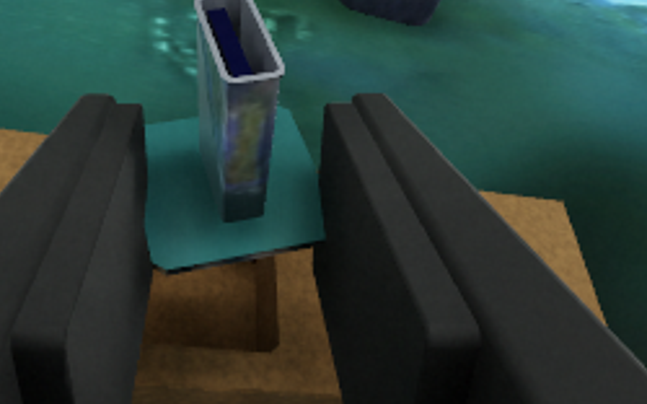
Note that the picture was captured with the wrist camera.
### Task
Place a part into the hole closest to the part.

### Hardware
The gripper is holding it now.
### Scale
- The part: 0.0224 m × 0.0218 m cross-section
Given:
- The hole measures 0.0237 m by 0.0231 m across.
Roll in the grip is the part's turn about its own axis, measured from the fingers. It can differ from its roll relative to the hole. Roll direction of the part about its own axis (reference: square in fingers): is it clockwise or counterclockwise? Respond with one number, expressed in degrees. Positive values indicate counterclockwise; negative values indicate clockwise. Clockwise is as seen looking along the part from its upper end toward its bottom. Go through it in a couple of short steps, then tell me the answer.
Across its bottom, its midline runs from (139, 207) to (311, 177)
Square in the fingers, that would run from (138, 190) to (315, 193)
So it's rolled about 14° counterclockwise
Answer: 14
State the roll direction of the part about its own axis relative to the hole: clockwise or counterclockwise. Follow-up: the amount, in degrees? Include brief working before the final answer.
Across its bottom, its midline runs from (139, 207) to (311, 177)
Matched to the hole, that would run from (138, 190) to (315, 193)
So it's rolled about 14° counterclockwise
Answer: 14° counterclockwise
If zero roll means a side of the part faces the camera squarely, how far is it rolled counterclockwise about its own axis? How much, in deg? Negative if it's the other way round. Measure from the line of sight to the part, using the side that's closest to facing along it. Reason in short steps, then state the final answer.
Across its bottom, its midline runs from (139, 207) to (311, 177)
Square to the camera, that would run from (138, 188) to (315, 195)
So it's rolled about 16° counterclockwise
Answer: 16
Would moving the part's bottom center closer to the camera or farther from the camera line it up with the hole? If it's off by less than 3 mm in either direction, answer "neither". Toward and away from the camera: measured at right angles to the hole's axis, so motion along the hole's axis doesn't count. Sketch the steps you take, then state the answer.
Bottom at (227, 191), hole at (202, 274)
Gap along the axis ≈ 21.8 mm
Pushed straight in, it lands at (198, 275)
Its miss has a component of 2.3 px closer to the camera
Scale that way ≈ 5.76 px/mm
Offset = 2.3 / 5.76 = 0.4 mm
Answer: neither
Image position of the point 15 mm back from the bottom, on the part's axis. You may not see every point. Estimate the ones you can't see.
(230, 98)
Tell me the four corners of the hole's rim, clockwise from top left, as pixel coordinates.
(133, 201), (273, 217), (279, 354), (118, 341)
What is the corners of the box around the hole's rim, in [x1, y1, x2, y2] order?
[118, 201, 279, 354]
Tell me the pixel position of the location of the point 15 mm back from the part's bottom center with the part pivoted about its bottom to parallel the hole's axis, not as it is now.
(255, 108)
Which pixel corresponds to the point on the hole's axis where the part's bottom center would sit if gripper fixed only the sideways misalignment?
(231, 190)
